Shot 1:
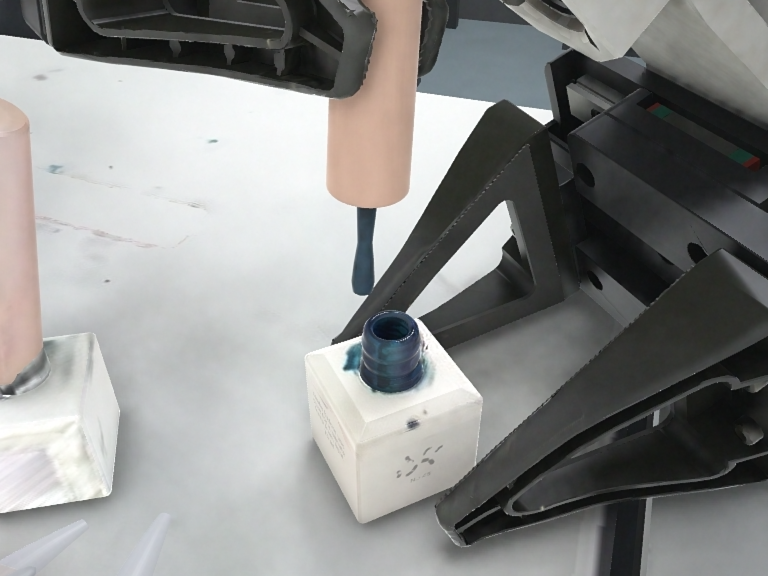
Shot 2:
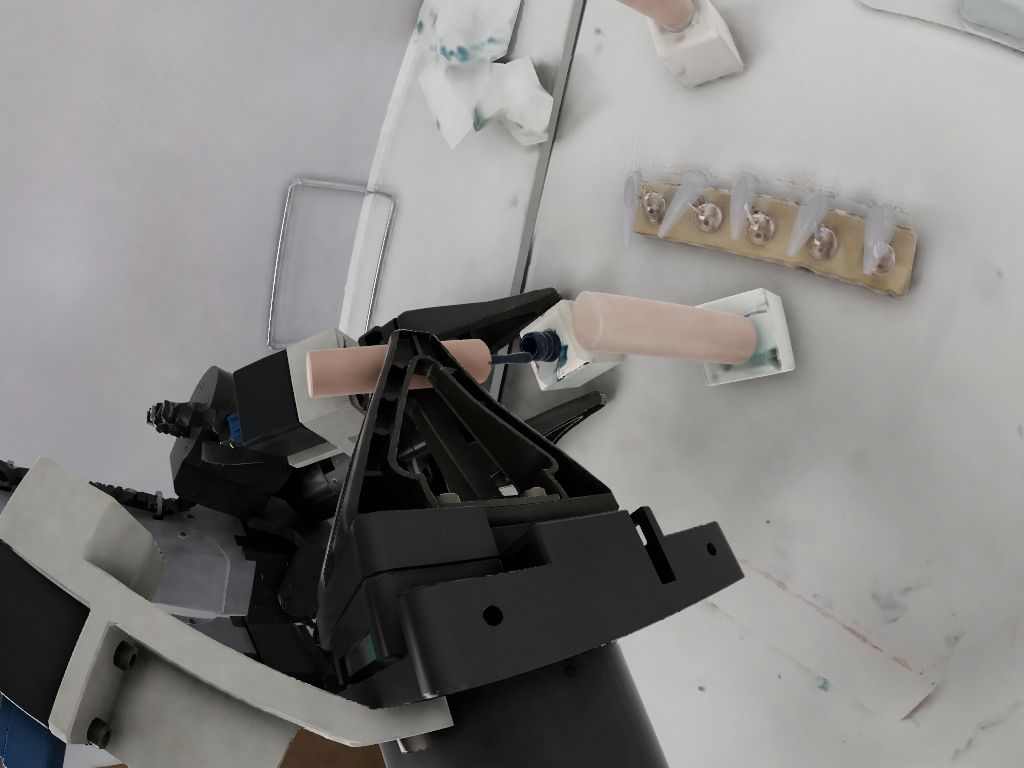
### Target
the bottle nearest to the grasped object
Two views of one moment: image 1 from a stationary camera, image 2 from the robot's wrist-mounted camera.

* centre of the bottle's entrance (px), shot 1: (391, 326)
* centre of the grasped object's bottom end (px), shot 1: (362, 293)
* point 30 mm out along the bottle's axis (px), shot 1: (391, 201)
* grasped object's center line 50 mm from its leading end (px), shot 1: (374, 54)
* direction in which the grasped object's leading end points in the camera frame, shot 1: [-0.06, 0.80, 0.60]
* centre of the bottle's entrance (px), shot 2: (528, 346)
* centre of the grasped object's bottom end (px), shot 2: (530, 357)
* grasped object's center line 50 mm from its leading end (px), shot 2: (415, 365)
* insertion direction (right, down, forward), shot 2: [0.72, -0.07, 0.69]
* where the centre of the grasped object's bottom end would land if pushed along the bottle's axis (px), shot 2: (539, 357)
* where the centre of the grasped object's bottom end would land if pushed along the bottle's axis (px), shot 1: (362, 312)
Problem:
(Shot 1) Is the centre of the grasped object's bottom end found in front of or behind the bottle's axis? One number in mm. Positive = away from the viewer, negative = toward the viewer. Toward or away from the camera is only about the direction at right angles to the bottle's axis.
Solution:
4.5
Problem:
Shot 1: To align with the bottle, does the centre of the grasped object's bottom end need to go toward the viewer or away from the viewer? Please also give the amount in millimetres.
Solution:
toward, 4.5 mm
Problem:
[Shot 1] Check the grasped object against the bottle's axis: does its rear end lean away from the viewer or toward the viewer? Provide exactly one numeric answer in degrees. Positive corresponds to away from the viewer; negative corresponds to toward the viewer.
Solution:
1
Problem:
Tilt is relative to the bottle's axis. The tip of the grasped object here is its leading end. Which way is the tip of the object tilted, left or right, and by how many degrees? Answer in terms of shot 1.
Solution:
Left, 4 degrees
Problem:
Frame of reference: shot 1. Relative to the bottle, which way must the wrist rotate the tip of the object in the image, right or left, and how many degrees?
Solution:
Right, 4 degrees
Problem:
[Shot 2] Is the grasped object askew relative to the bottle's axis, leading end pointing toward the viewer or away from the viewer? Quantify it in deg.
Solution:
toward, 4 degrees
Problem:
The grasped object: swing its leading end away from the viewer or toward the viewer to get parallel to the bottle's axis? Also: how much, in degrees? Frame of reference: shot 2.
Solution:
away, 4 degrees
